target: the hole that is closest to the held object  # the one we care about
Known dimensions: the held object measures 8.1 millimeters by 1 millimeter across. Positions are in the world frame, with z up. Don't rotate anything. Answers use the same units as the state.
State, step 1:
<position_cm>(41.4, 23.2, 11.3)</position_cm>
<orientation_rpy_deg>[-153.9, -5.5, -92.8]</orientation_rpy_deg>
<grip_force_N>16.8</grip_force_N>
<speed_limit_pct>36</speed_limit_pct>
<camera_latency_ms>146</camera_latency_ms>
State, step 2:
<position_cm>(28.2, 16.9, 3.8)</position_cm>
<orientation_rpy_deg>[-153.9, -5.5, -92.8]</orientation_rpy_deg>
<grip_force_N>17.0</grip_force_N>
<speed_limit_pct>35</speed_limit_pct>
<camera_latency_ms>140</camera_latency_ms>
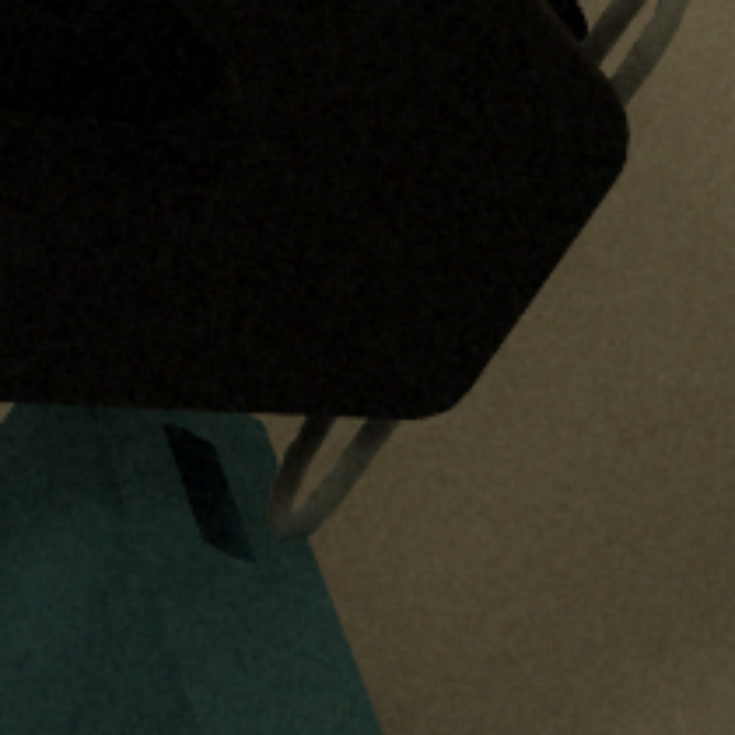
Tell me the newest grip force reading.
17.0 N
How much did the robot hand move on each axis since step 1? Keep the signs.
(-13.2, -6.3, -7.5)
